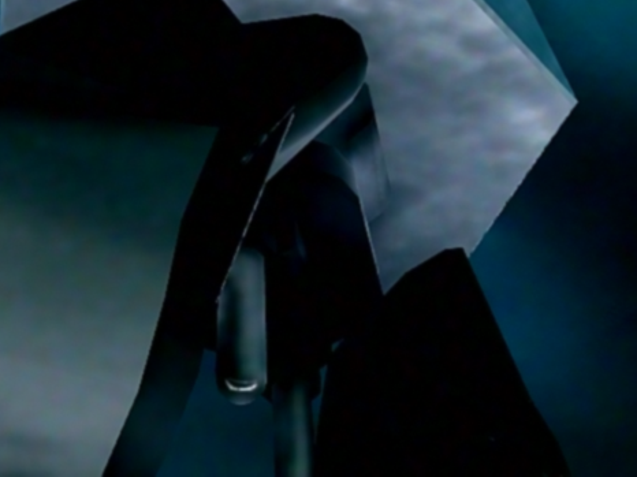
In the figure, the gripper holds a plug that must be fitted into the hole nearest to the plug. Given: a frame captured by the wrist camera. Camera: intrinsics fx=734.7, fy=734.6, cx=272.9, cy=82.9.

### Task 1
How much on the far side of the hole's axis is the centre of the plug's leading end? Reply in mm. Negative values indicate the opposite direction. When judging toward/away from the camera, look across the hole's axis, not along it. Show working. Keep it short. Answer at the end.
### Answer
Leading end at (265, 230), hole at (263, 162)
Gap along the axis ≈ 6.3 mm
Pushed straight in, it lands at (266, 190)
Its miss has a component of 28.3 px away from the camera
Scale that way ≈ 5.92 px/mm
Offset = 28.3 / 5.92 = 4.8 mm
Final answer: 4.8
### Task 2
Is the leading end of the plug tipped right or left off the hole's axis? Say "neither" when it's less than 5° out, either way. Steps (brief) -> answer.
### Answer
Leading end at (265, 230)
20 mm back along its center line: (269, 382)
If it were straight, that would be at (263, 397)
The difference has a component of 6.3 px right
At about 10.82 px/mm, that's 6.3 / 10.82 = 0.6 mm
Its rear end leans asin(0.6 / 20) = 2° that way, so its leading end points left
Final answer: neither
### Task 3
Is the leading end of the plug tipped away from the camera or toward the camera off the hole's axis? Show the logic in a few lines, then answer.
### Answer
If it were straight, the plug would be seen about 50° from end-on
It's seen about 43° from end-on
Its rear end leans 50 - 43 = 7° toward the camera, so its leading end points away from the camera
Final answer: Away
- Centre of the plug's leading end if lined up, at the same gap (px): (263, 202)
